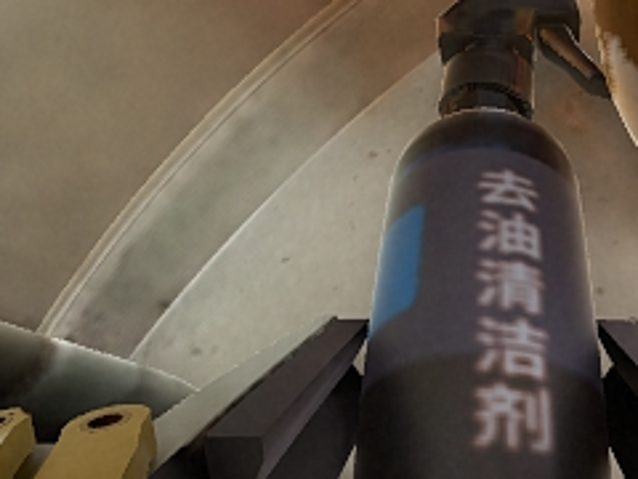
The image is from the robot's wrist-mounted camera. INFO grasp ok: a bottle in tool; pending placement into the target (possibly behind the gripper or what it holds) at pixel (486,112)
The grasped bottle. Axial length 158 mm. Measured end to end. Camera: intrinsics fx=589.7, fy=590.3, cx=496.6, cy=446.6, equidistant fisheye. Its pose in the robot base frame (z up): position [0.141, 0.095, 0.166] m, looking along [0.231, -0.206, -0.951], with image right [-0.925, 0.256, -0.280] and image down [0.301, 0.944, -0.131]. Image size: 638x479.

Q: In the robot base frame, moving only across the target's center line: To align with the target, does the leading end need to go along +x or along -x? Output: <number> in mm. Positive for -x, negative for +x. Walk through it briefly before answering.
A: Move right ≈ 0.3 mm, along [-0.88, 0.31, -0.35]
Move to the far side ≈ 4.1 mm, along [0.33, -0.11, -0.94]
x: 0.3 × -0.88 + 4.1 × 0.33 = 1.1 mm
Answer: -1.1
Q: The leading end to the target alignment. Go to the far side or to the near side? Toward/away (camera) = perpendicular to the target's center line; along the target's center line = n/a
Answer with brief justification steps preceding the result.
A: Leading end at (484, 116), target at (486, 112)
Gap along the axis ≈ 5.2 mm
Pushed straight in, it lands at (486, 104)
Its miss has a component of 8.1 px to the near side
Scale that way ≈ 1.95 px/mm
Offset = 8.1 / 1.95 = 4.2 mm
Answer: Far side
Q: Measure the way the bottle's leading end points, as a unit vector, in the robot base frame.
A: [-0.18, -0.95, -0.25]
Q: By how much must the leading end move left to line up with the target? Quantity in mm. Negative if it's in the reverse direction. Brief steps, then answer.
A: Leading end at (484, 116), target at (486, 112)
Gap along the axis ≈ 5.2 mm
Pushed straight in, it lands at (486, 104)
Its miss has a component of 0.9 px left
Scale that way ≈ 3.23 px/mm
Offset = 0.9 / 3.23 = 0.3 mm
Answer: -0.3
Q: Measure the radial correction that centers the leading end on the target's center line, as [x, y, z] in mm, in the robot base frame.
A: [1.1, -0.4, -4.0]
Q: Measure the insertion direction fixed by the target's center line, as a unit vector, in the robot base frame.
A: [-0.33, -0.94, 0.00]
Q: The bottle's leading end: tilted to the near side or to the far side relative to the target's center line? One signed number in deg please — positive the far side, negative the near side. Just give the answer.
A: 16
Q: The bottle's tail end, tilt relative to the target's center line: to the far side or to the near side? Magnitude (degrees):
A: 16° to the near side
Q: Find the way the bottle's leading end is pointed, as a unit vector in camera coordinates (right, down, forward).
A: [-0.01, -0.92, 0.39]
